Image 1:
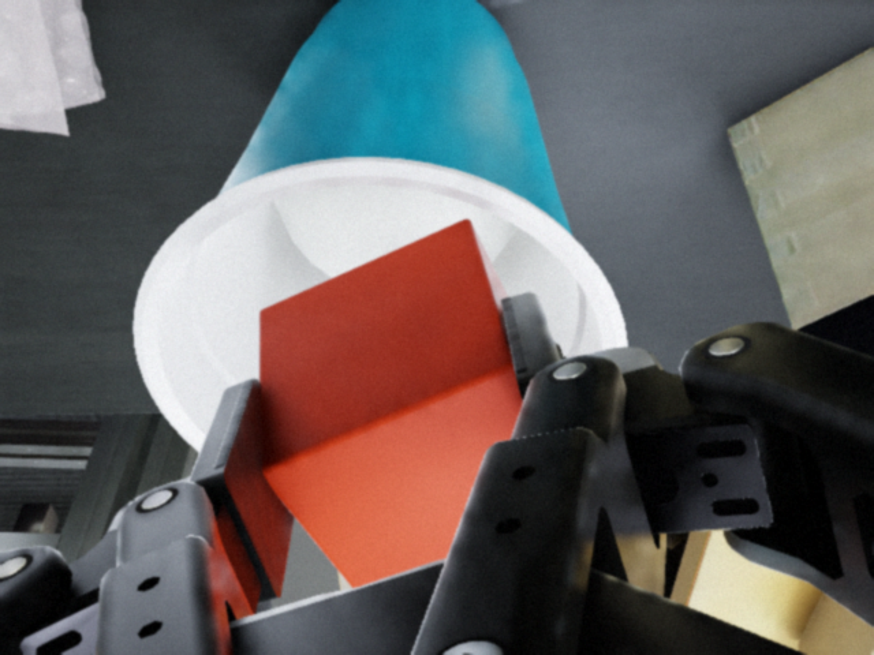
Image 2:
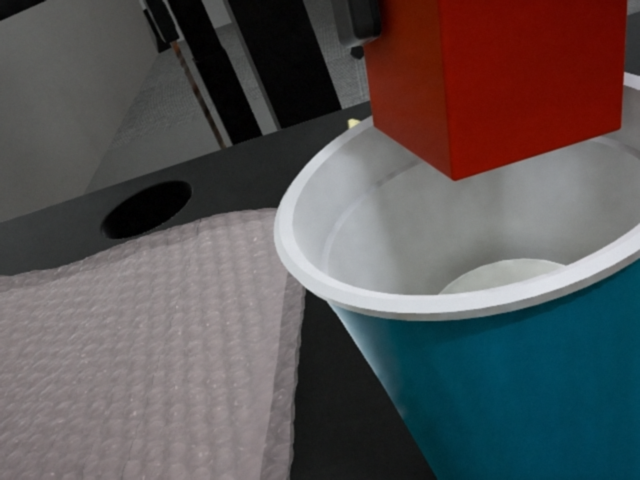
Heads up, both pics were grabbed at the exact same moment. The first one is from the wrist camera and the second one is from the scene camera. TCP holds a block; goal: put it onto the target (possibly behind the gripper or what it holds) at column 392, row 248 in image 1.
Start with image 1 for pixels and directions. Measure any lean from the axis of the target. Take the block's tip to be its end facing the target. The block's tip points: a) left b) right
a

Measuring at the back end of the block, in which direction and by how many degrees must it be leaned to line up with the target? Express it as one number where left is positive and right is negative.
+9°

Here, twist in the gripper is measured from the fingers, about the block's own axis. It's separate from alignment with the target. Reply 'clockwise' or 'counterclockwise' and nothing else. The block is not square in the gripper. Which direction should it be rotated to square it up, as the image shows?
clockwise

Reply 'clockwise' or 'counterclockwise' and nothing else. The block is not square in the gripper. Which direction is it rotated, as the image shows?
counterclockwise

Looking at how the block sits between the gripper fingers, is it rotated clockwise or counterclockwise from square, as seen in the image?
Counterclockwise

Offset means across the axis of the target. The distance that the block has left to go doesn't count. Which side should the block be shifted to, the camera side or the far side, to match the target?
The far side, 9.9 mm.

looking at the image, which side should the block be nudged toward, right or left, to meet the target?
left

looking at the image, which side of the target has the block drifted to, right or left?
right

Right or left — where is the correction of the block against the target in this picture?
Left

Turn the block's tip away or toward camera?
toward

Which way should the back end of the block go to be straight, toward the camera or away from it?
Away from the camera, by 6°.

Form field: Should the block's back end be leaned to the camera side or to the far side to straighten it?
The back end should be leaned 6° to the far side.
